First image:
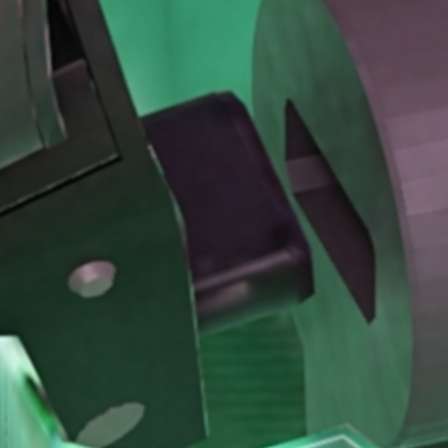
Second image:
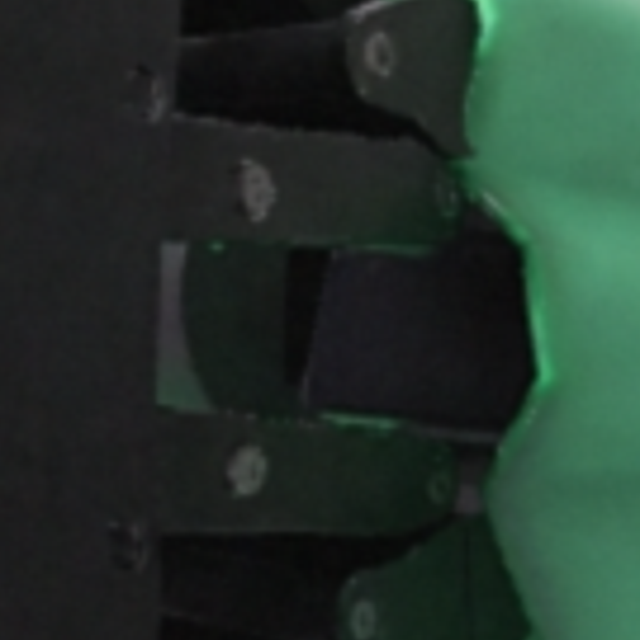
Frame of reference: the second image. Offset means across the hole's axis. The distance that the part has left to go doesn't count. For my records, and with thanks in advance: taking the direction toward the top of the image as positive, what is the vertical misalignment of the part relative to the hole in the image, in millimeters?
-4.5 mm
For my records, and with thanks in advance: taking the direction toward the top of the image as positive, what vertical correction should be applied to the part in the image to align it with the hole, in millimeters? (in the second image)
+4.5 mm
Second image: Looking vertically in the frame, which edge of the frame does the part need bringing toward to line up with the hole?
The top edge
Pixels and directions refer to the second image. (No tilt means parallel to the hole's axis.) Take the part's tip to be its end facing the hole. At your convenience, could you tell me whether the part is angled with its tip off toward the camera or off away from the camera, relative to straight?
Toward
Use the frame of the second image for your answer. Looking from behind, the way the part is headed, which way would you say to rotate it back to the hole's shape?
Counterclockwise.
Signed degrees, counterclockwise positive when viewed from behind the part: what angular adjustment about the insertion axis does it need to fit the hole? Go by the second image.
+13
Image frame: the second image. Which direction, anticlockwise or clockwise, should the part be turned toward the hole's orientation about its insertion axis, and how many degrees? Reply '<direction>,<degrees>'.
anticlockwise,13
